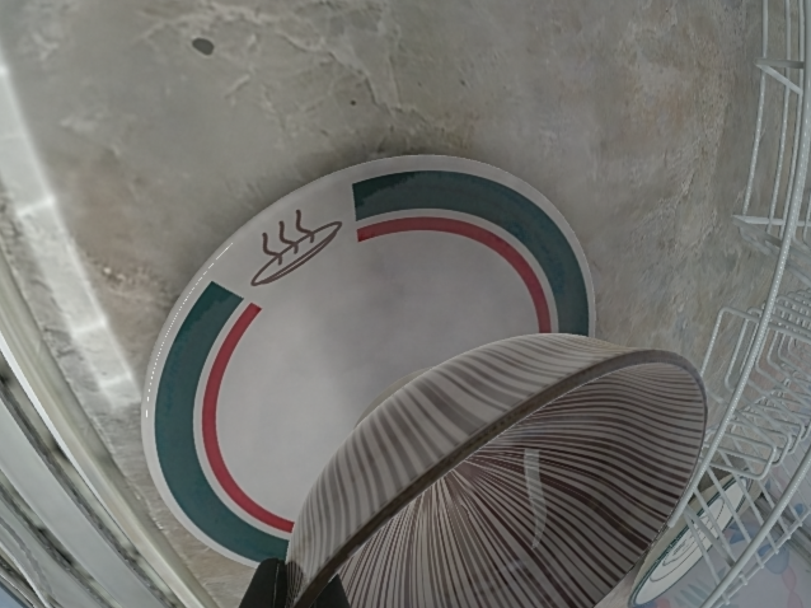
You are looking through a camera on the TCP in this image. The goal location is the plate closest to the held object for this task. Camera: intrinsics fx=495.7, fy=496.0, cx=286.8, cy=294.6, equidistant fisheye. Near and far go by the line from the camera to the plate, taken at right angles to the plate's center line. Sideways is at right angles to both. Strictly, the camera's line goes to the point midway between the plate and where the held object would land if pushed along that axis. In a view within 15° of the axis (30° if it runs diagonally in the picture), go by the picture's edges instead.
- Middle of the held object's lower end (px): (421, 434)
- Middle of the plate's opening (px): (406, 419)
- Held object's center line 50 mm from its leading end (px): (513, 556)
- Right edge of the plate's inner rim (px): (584, 275)
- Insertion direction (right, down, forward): [-0.22, -0.38, 0.90]
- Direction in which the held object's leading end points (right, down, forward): [-0.23, -0.36, 0.90]
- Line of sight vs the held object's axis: 48°
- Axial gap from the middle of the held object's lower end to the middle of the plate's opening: 22.7 mm
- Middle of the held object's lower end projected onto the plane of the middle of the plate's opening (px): (392, 393)
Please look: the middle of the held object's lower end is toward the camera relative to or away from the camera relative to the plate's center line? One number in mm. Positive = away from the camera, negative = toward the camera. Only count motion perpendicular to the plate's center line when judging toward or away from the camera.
-14.1
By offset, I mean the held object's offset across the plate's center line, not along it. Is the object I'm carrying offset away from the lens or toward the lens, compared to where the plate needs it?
It's offset toward the lens.
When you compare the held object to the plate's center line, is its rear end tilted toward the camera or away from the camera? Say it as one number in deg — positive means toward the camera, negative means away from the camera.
0
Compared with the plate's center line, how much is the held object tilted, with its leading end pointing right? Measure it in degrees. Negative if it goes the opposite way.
-1
